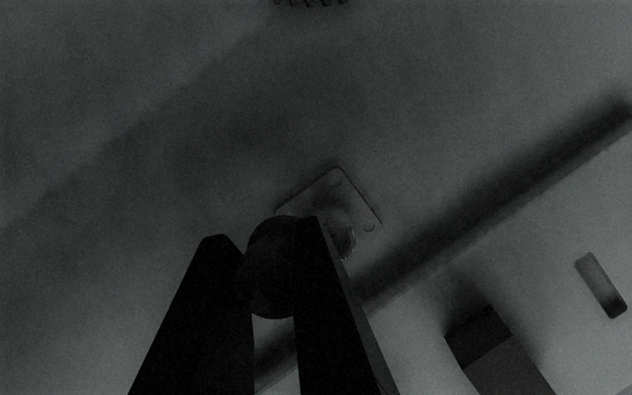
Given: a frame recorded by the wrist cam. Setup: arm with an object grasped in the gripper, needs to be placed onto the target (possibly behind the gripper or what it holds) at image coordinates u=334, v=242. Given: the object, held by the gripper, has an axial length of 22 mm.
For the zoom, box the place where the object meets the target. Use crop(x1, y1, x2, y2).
crop(170, 160, 400, 390)
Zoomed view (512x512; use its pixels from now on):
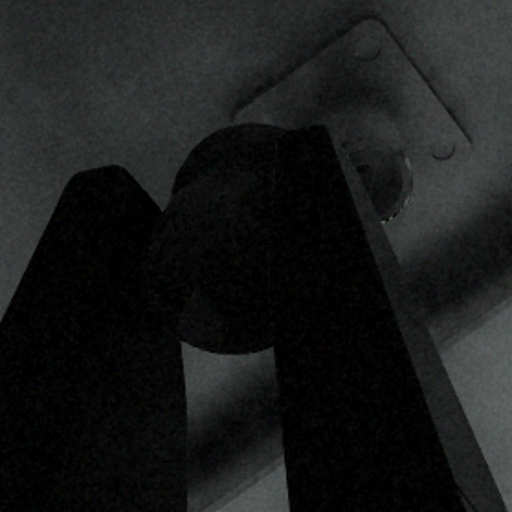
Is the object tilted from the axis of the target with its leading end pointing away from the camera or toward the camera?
Toward
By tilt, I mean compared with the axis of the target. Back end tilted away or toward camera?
away
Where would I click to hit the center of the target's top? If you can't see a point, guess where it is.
(366, 183)
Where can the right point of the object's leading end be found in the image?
(344, 192)
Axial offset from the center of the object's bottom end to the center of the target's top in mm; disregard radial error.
2.4 mm
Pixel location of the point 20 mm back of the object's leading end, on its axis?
(207, 314)
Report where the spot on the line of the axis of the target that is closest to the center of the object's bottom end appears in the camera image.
(369, 191)
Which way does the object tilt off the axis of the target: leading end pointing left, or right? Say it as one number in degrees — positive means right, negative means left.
14.3
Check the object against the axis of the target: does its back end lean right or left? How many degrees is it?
Left, 14.3°
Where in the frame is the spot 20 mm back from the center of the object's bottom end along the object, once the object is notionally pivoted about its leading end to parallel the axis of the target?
(268, 281)
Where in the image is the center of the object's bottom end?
(261, 199)
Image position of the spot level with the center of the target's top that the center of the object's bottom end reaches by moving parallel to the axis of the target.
(260, 191)
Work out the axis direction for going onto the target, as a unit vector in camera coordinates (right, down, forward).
[-0.06, -0.24, 0.97]
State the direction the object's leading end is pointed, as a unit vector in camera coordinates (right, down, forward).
[0.17, -0.37, 0.92]
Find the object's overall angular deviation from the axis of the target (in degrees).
15.3°
